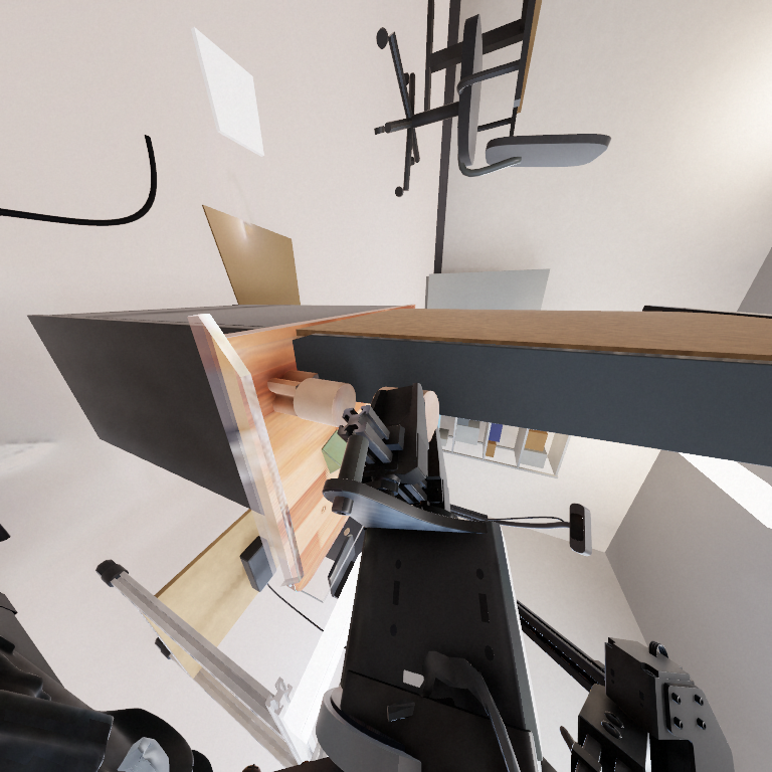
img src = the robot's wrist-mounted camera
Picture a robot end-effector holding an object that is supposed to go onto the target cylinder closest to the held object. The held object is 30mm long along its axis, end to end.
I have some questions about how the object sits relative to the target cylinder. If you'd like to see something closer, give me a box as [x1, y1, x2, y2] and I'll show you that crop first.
[320, 350, 460, 490]
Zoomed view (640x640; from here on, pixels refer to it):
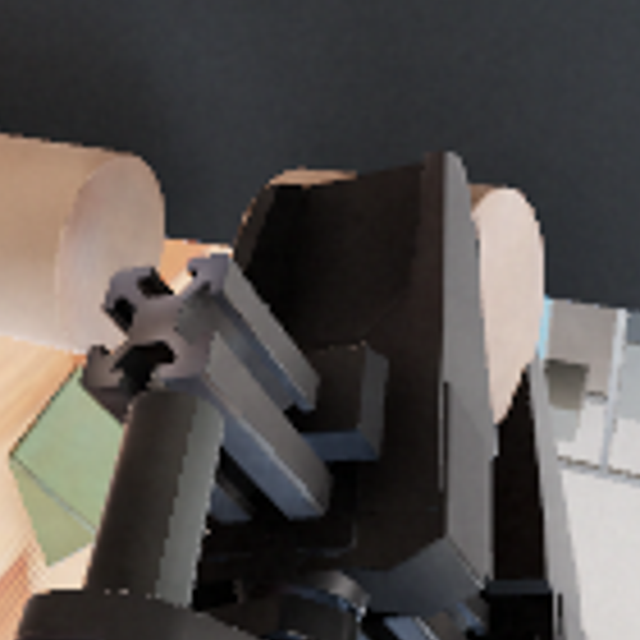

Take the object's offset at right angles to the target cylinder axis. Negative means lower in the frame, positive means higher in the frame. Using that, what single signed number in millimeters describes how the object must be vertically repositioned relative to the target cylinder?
-2 mm

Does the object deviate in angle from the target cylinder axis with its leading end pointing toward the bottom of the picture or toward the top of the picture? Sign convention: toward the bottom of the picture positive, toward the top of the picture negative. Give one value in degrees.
+1

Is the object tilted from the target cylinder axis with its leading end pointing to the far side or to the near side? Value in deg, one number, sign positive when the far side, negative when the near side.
+15

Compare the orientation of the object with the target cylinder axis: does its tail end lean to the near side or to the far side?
Near side
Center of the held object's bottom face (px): x=293, y=275
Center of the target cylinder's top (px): x=115, y=254
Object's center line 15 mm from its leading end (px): x=388, y=291
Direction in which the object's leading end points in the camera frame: [-0.81, -0.07, 0.58]
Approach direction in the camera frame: [-0.92, -0.13, 0.36]
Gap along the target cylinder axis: 28 mm
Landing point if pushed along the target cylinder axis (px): x=118, y=242
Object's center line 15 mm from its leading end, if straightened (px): x=399, y=295
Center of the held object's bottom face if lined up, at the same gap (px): x=290, y=288
